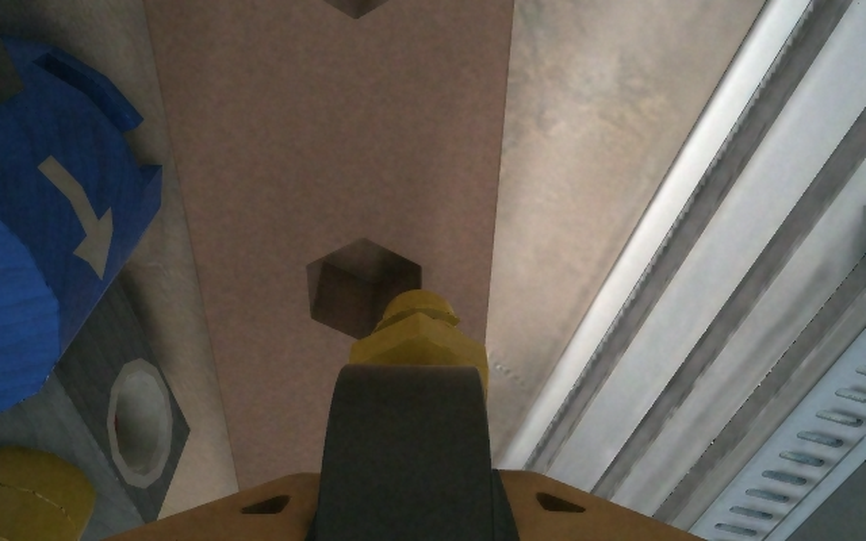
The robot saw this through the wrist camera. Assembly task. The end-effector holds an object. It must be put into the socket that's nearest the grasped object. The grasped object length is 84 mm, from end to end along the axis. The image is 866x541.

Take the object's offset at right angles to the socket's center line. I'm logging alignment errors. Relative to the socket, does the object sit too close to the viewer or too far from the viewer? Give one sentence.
It sits too close to the viewer.

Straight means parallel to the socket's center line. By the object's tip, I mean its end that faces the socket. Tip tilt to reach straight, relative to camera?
6° toward the camera.

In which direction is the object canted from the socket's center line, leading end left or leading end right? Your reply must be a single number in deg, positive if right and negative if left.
+1

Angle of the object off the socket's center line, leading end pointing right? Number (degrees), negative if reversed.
+1

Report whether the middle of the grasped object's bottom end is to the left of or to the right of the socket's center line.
right

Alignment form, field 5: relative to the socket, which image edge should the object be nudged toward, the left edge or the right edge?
Left edge

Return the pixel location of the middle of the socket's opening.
(365, 293)

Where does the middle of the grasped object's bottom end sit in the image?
(419, 316)

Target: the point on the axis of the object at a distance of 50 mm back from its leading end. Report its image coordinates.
(416, 492)

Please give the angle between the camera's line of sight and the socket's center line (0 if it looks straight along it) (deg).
35 degrees

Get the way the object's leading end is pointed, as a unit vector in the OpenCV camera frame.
[-0.01, -0.45, 0.89]

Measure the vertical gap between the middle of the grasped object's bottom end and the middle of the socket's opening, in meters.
0.012 m

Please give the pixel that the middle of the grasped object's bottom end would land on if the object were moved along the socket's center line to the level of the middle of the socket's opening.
(419, 284)
